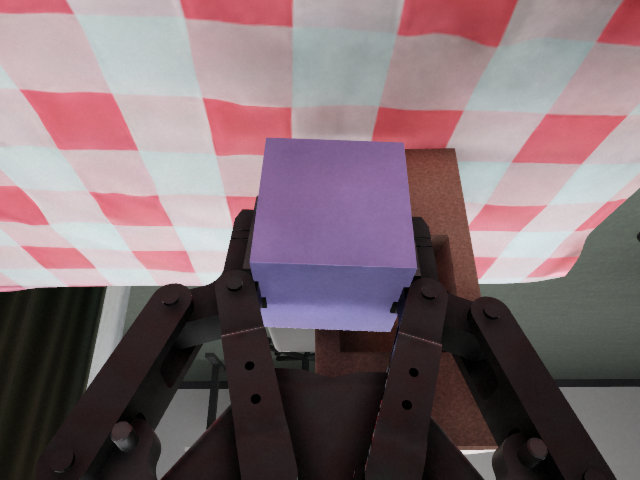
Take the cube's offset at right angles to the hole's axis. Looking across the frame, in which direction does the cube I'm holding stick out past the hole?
To the left.
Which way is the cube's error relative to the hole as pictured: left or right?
Left
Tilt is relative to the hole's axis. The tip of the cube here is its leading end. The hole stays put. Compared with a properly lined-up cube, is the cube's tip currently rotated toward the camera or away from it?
The tip is rotated 6° toward the camera.
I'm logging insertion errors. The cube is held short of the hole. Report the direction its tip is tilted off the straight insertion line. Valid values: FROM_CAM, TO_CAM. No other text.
TO_CAM
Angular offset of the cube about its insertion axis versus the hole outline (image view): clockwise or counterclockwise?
clockwise
